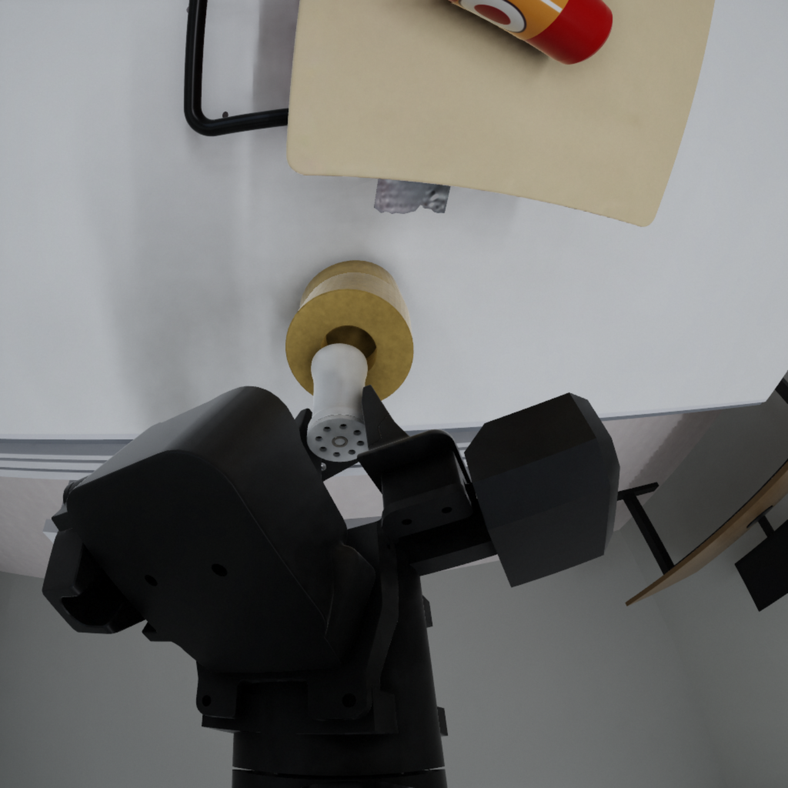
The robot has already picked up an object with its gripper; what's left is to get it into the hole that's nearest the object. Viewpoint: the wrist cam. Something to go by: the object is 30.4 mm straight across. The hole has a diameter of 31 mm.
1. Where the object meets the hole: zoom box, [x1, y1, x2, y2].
[290, 290, 450, 450]
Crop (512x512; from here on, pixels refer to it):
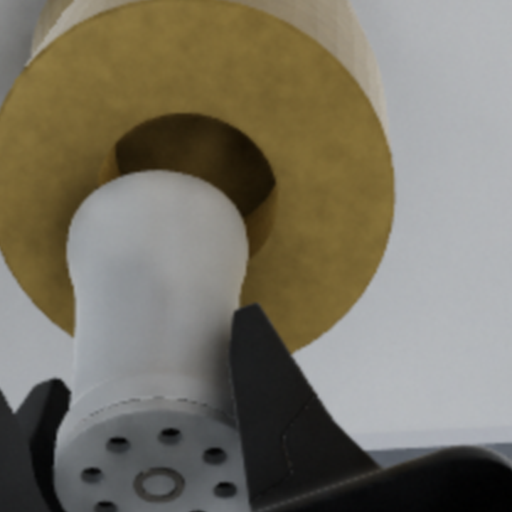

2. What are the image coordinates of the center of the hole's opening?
(186, 199)

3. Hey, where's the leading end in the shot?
(157, 239)

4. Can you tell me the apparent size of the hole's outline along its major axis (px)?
182

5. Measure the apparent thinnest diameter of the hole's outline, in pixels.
165

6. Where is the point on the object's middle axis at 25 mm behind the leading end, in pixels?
(157, 337)

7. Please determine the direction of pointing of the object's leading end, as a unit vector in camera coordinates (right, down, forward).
[-0.10, -0.66, 0.74]

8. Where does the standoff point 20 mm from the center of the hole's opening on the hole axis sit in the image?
(174, 250)

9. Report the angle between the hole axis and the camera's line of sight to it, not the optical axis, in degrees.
24

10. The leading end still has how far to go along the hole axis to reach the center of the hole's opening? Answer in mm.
3.7 mm

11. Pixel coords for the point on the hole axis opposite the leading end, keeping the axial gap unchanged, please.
(184, 207)

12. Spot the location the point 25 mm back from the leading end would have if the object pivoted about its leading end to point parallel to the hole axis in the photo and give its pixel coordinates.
(138, 309)

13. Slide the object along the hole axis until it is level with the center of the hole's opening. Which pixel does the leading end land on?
(160, 229)

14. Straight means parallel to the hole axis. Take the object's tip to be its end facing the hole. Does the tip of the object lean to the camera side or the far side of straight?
It leans to the camera side, by 11°.

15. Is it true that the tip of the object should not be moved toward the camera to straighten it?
Yes

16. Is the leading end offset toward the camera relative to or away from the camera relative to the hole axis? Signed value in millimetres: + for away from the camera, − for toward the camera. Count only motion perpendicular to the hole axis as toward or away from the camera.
6.9

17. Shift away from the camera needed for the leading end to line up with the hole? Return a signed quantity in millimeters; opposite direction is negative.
-6.9

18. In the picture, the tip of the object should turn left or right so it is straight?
right

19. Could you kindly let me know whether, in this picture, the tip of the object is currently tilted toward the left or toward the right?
The tip is tilted toward the left.

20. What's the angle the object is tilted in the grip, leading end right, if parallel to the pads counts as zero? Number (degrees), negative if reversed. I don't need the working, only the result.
0
